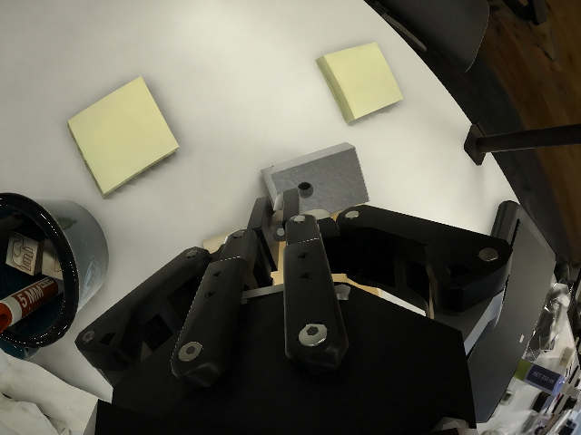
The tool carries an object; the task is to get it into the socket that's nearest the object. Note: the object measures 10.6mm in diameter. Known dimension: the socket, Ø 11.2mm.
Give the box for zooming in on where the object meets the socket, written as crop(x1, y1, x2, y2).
crop(230, 150, 330, 250)
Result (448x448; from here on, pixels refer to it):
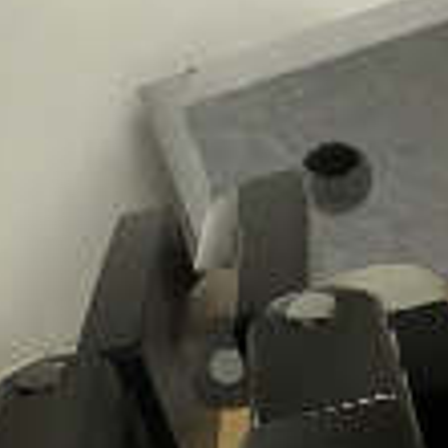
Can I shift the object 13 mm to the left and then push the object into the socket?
Not yet. That move goes the wrong way. Shift the object 13 mm to the right. Then push it straight in.
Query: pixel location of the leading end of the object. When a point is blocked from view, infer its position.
(244, 228)
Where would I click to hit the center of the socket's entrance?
(335, 179)
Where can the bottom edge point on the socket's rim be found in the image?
(334, 215)
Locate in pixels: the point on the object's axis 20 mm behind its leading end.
(237, 282)
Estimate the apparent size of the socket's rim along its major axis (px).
75
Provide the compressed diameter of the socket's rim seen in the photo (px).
72
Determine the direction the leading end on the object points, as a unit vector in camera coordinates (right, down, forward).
[0.02, -0.36, 0.93]
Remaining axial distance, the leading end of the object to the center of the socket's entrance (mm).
Hard to tell from nearly end-on: roughly 13 to 34 mm. A side view would settle it.
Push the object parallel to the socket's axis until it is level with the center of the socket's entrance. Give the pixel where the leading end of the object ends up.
(251, 177)
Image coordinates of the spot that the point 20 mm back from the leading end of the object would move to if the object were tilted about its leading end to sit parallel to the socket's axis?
(238, 277)
